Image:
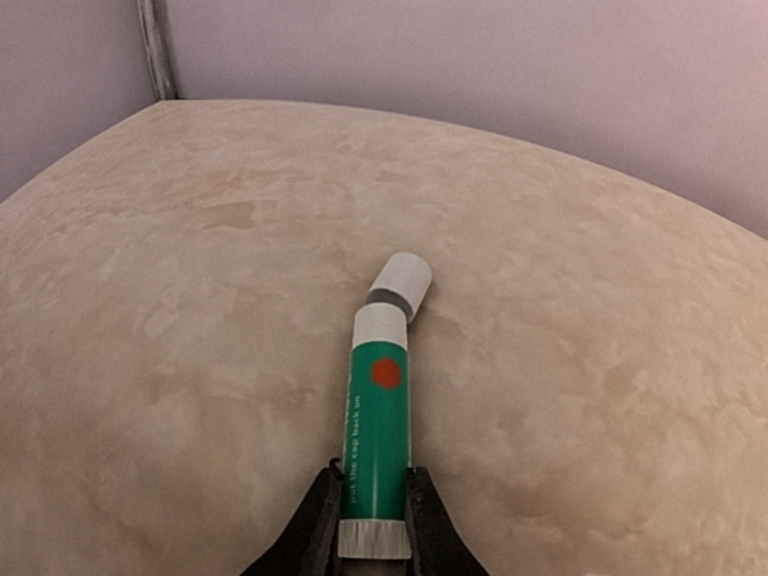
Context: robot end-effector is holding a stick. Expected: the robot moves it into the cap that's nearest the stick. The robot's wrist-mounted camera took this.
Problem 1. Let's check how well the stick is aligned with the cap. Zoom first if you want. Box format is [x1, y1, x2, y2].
[180, 190, 490, 500]
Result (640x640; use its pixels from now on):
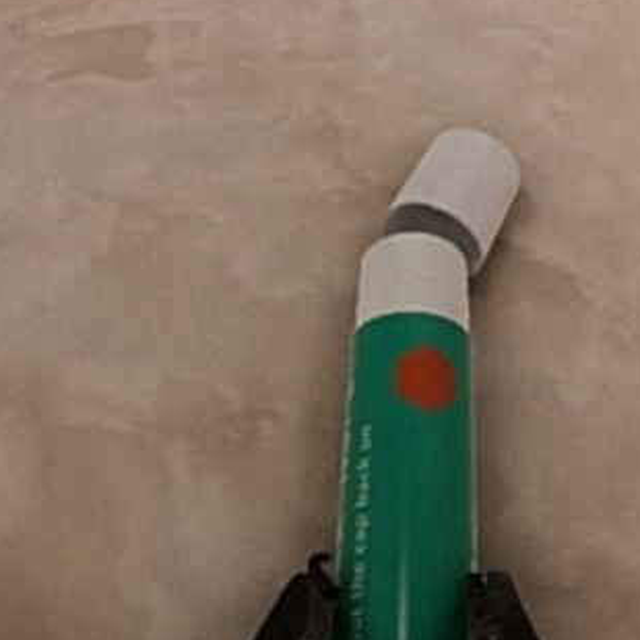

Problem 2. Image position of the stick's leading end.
(414, 265)

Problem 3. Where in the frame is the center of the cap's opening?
(432, 242)

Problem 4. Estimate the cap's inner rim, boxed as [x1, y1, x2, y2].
[386, 203, 480, 278]

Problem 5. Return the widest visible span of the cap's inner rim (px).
103

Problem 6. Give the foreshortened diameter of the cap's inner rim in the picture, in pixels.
62

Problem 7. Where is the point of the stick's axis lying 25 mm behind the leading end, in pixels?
(410, 394)

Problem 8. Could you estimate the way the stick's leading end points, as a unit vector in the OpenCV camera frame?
[0.01, -0.74, 0.67]

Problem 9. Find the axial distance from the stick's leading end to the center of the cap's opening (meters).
0.007

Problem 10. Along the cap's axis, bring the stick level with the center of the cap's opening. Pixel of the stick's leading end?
(431, 235)

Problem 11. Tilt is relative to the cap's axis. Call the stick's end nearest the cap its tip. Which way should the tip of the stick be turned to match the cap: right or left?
Right

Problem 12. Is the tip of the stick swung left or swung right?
It's swung left.

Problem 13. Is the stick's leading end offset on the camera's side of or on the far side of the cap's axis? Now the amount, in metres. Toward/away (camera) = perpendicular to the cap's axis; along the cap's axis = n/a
0.002 m to the camera's side

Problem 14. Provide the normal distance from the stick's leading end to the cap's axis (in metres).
0.002
